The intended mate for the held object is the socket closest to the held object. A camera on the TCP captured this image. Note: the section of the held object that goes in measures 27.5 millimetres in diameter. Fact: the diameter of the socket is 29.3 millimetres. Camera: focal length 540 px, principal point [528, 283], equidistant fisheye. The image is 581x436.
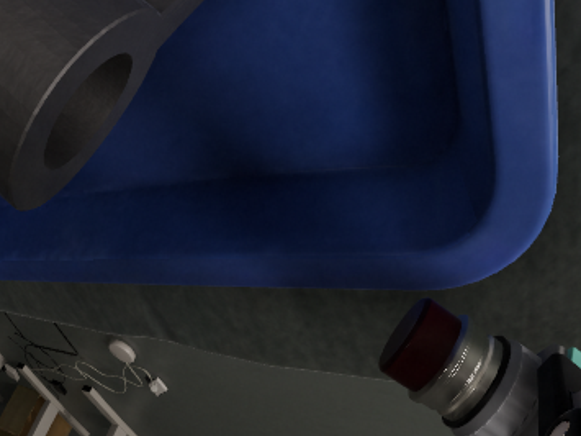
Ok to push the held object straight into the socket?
No. Tilt the held object's back end 11° farther from the camera, pivoting on its leading end. Shift the held object 2.5 mm down in the image and 0.7 mm farther from the camera. Then guide it straight in.
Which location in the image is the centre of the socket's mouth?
[88, 111]
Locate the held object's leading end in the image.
[401, 331]
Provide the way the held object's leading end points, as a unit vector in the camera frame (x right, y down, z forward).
[-0.75, -0.57, -0.32]
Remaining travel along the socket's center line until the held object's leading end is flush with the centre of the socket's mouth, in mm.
87.7 mm
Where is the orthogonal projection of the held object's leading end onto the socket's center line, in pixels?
[394, 339]
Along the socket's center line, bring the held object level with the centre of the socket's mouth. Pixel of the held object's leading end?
[94, 101]
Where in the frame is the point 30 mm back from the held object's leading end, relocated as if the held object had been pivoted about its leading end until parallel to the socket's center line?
[491, 390]
